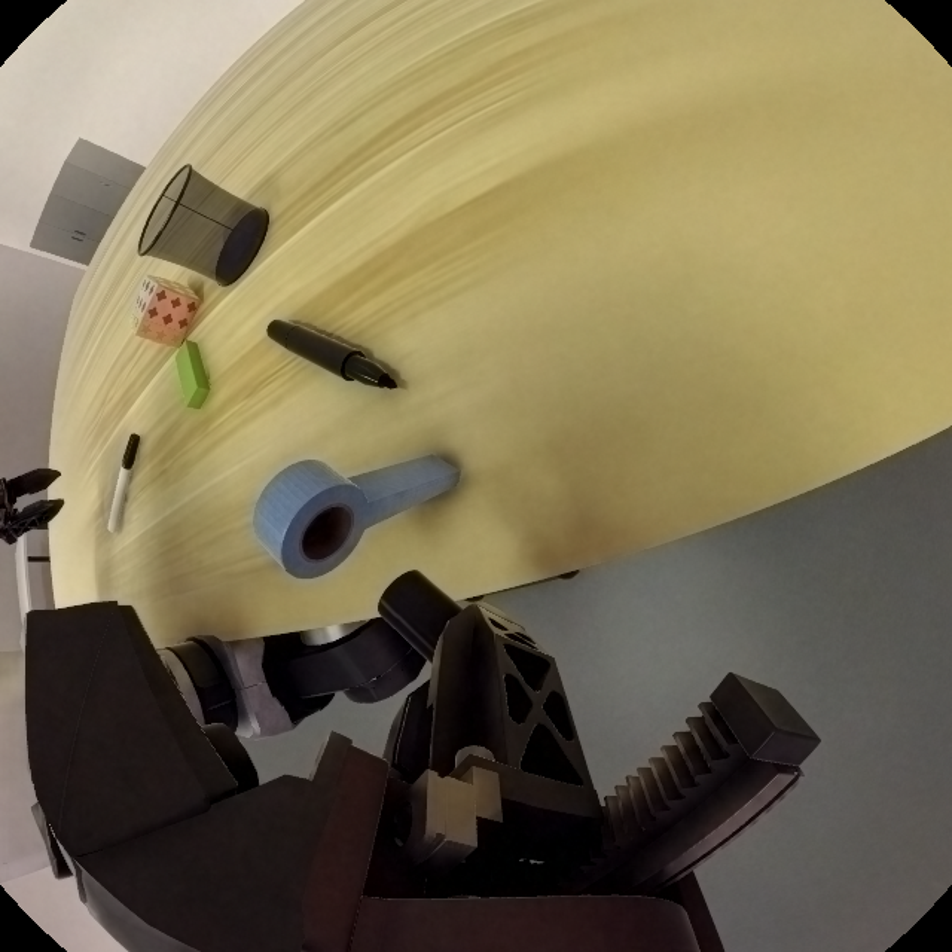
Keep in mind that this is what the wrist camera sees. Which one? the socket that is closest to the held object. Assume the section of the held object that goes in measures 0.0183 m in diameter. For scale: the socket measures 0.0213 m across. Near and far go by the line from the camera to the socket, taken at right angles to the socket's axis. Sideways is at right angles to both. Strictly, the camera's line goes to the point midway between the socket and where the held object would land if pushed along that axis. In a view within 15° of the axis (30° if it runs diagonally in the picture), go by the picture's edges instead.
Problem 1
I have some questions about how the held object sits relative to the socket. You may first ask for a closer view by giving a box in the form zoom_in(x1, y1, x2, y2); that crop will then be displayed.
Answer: zoom_in(220, 430, 460, 670)
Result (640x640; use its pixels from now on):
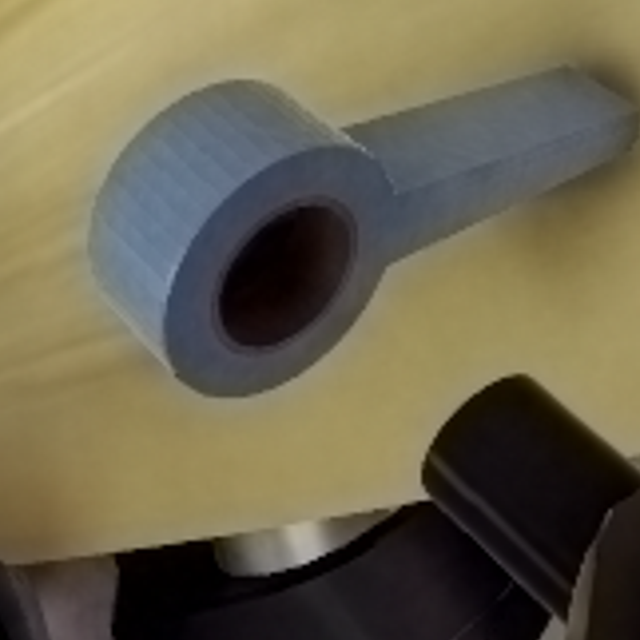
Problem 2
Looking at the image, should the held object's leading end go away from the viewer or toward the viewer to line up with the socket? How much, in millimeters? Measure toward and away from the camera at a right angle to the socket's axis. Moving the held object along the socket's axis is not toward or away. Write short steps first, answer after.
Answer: Leading end at (479, 434), socket at (287, 278)
Gap along the axis ≈ 33.8 mm
Pushed straight in, it lands at (295, 280)
Its miss has a component of 8.0 px away from the viewer
Scale that way ≈ 4.71 px/mm
Offset = 8.0 / 4.71 = 1.7 mm
So: toward, 1.7 mm
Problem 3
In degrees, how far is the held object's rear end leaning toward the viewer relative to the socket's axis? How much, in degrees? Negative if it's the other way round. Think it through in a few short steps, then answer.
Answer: If it were straight, the held object would be seen about 65° from end-on
It's seen about 65° from end-on
Its rear end leans 65 - 65 = 0°
So: 0
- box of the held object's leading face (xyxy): [417, 371, 536, 495]
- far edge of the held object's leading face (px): (504, 454)
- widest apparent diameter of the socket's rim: 165 px
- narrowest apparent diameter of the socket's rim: 101 px
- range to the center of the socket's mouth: 15.0 cm
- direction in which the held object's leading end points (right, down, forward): [-0.74, -0.50, 0.45]
